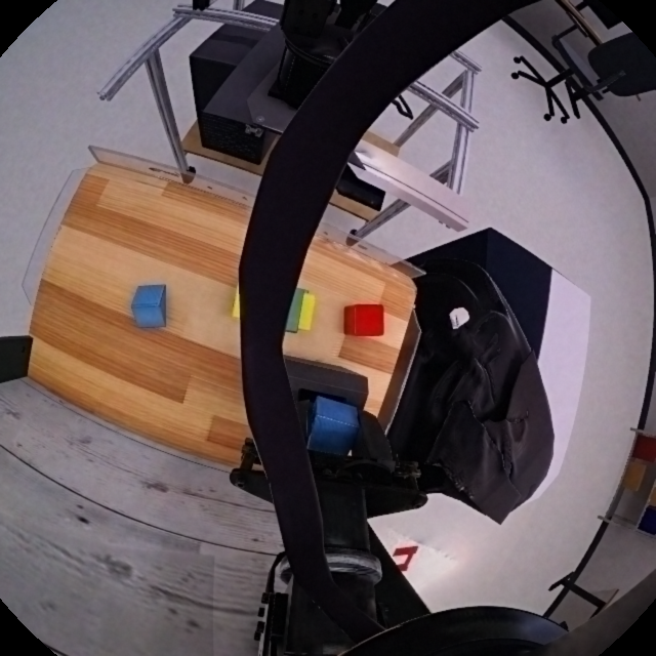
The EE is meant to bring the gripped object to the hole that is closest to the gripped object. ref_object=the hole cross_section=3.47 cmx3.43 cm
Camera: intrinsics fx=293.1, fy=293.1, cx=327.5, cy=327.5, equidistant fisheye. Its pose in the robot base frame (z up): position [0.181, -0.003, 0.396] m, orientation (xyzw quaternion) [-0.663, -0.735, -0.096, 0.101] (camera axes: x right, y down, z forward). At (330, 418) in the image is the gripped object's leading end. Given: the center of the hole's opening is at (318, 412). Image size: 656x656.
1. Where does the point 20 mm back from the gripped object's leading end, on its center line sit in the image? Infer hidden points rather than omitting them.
(330, 431)

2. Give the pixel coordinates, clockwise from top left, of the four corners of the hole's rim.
(299, 387), (346, 398), (336, 434), (292, 424)

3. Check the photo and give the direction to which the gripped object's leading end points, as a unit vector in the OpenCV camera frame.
[-0.01, -0.16, 0.99]

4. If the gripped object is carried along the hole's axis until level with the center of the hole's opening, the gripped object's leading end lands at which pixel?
(331, 411)

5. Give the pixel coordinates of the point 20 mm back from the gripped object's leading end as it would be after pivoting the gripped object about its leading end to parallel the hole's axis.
(327, 435)

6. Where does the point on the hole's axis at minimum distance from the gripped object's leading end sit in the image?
(317, 418)

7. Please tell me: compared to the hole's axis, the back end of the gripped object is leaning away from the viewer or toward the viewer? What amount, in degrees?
9° toward

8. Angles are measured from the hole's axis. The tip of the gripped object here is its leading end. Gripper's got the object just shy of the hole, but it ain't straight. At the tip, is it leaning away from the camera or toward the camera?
Away

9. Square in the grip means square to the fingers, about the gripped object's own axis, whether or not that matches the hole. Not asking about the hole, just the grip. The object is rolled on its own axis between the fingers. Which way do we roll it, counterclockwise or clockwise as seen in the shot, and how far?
Counterclockwise, 9°

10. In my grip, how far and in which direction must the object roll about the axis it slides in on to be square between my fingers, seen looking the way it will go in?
9° counterclockwise

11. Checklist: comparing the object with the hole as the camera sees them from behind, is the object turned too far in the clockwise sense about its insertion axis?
Yes

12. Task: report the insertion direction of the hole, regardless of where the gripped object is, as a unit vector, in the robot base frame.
[-0.33, 0.32, -0.89]

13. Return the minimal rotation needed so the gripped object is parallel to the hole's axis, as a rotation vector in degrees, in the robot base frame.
[5, 9, 1]

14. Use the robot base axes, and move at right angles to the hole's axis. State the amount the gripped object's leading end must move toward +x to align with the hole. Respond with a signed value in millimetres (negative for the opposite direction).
1

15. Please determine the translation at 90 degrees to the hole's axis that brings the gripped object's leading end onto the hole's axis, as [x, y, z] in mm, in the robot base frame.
[1.3, -8.6, -3.5]

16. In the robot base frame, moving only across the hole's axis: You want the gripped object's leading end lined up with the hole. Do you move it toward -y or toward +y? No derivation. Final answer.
-y

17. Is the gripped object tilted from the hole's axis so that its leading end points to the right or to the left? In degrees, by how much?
4° left

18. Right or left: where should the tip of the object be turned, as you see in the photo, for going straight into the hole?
right
